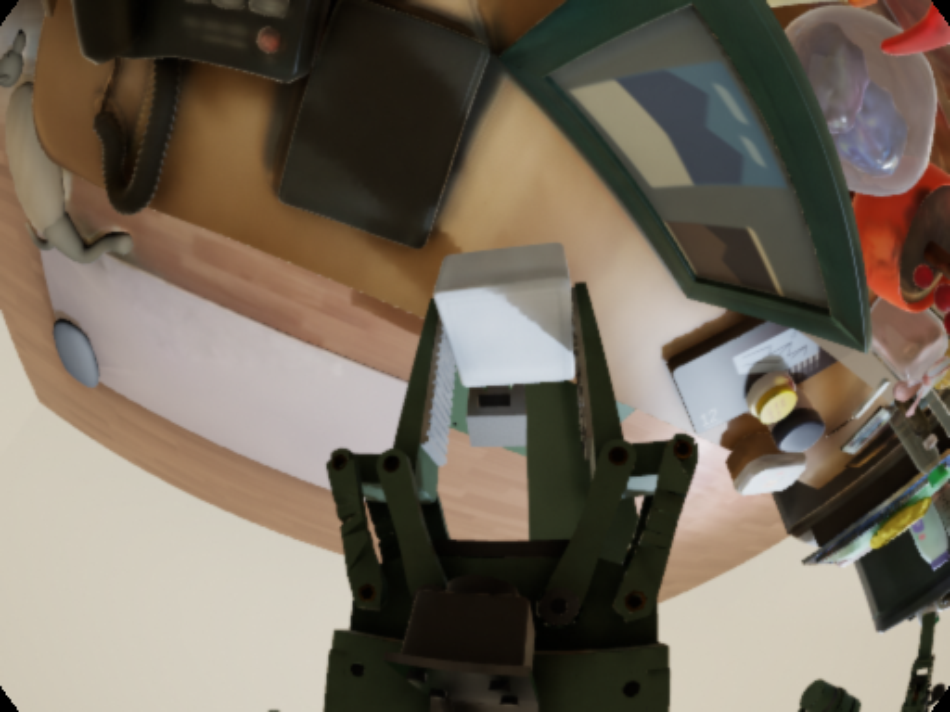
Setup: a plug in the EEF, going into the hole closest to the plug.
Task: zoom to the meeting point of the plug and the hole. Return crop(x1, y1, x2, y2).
crop(430, 260, 620, 450)
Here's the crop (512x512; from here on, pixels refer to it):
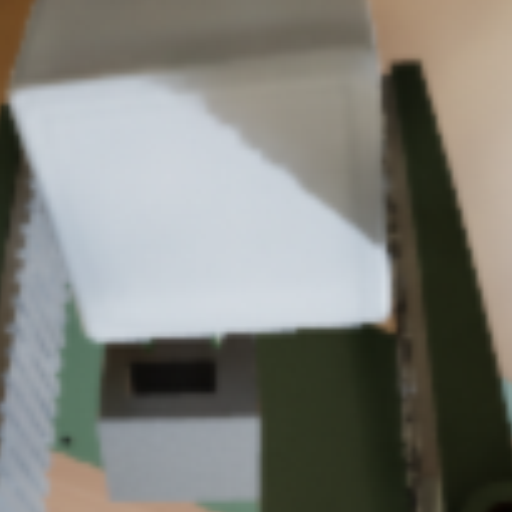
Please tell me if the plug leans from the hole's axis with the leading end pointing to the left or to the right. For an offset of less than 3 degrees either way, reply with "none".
right
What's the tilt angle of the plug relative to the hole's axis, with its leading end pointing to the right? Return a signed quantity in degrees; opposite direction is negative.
7
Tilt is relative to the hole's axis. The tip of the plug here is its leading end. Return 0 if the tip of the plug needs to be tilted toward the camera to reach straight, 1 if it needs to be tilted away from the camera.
0
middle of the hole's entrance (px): (171, 377)
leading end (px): (183, 338)
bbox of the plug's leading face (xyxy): [145, 323, 221, 352]
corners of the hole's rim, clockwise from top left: (128, 362), (215, 359), (215, 393), (126, 395)
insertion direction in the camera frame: [0.09, 0.77, 0.63]
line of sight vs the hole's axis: 44 degrees
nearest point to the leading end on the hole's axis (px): (169, 348)
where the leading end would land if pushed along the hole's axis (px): (185, 367)
